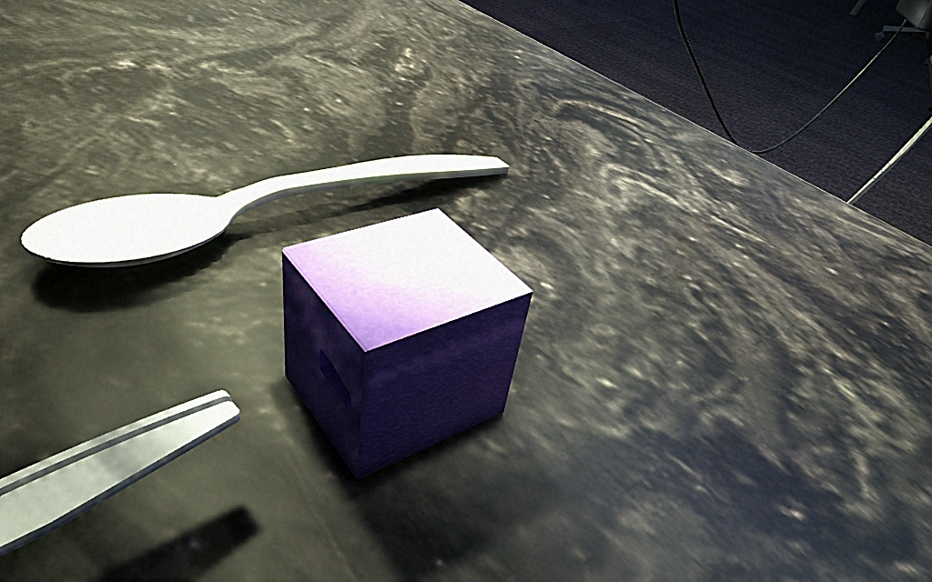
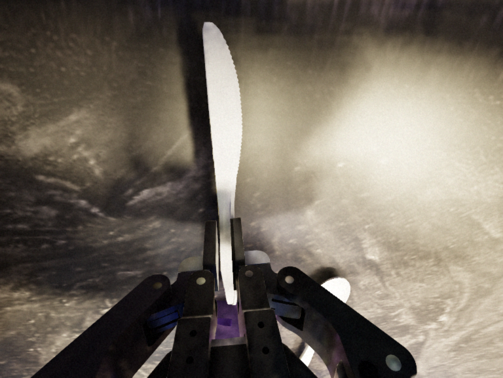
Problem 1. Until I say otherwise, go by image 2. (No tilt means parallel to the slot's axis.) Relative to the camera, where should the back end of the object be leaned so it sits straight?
Away from the camera

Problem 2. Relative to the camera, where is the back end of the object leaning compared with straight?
Toward the camera

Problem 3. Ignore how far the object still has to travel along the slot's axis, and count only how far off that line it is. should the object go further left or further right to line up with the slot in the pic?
further left

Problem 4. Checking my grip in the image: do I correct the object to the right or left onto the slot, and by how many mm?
Left, 4 mm

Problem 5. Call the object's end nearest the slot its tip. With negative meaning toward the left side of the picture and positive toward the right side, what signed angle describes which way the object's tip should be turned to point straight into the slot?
-8°

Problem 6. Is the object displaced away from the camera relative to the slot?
Yes

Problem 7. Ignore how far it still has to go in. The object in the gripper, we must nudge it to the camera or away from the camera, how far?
To the camera, 2 mm.
